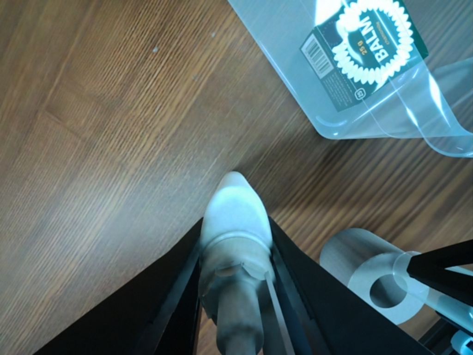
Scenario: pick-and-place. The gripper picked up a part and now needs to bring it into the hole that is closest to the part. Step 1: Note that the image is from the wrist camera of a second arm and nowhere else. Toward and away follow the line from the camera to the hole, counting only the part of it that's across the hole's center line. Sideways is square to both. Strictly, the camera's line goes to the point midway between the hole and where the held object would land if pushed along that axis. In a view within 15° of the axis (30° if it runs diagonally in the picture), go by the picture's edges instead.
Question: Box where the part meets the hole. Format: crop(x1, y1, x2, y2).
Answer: crop(323, 205, 473, 355)
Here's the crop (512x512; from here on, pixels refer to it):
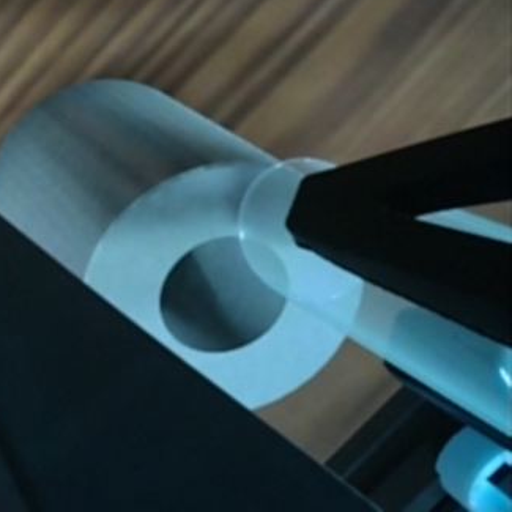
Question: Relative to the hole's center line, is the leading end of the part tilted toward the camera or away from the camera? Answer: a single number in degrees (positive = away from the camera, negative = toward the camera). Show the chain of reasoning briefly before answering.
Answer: Leading end at (307, 228)
10 mm back along its center line: (360, 254)
If it were straight, that would be at (361, 264)
The difference has a component of 6.3 px toward the camera
At about 4.4 px/mm, that's 6.3 / 4.4 = 1.4 mm
Its rear end leans asin(1.4 / 10) = 8° that way, so its leading end points away from the camera
=> +8
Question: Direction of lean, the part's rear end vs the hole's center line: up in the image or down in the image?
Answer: Up
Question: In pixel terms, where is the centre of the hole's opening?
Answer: (224, 295)
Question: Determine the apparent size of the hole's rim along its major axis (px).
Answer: 135 px
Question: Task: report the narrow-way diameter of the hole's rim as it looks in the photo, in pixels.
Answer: 112 px
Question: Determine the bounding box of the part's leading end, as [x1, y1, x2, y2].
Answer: [237, 157, 377, 301]
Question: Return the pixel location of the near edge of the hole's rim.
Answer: (177, 260)
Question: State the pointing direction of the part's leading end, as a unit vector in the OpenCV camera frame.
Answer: [0.01, 0.06, 1.00]
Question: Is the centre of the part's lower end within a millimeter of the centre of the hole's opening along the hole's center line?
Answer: No
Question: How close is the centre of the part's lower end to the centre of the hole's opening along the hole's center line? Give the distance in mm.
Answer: 8.6 mm
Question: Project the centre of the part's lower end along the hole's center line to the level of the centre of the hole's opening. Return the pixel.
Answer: (267, 202)
